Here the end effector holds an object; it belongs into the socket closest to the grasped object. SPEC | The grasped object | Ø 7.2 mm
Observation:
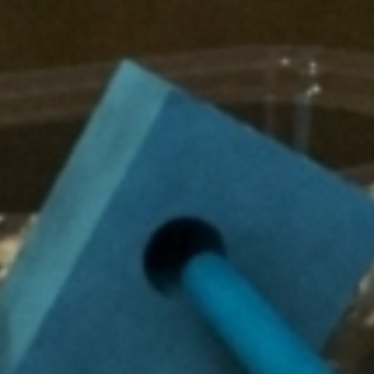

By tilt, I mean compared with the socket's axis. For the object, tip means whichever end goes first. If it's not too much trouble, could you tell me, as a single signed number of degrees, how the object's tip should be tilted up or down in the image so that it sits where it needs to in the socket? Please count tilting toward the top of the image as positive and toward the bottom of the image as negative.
-3.0°
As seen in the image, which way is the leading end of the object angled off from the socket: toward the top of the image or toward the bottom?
top
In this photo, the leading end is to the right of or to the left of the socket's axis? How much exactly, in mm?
right, 2.4 mm
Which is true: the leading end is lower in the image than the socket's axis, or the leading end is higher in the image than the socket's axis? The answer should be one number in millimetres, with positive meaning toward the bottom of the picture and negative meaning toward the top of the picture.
+2.0
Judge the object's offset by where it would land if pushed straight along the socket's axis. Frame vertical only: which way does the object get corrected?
Toward the top
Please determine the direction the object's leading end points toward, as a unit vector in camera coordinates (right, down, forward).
[-0.18, -0.22, 0.96]
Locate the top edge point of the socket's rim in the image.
(185, 216)
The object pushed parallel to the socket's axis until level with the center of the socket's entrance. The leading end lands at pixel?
(200, 271)
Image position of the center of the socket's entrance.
(184, 258)
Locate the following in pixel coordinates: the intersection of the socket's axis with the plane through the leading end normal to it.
(188, 261)
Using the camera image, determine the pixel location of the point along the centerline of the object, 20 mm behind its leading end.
(247, 324)
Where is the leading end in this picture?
(204, 274)
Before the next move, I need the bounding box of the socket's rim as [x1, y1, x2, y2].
[143, 217, 226, 300]
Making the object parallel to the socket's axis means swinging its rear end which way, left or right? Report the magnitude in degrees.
right, 0.2°
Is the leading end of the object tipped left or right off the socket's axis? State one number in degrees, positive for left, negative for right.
-0.2
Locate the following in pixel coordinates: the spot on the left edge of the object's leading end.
(179, 275)
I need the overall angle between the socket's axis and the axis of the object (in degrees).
3.0°
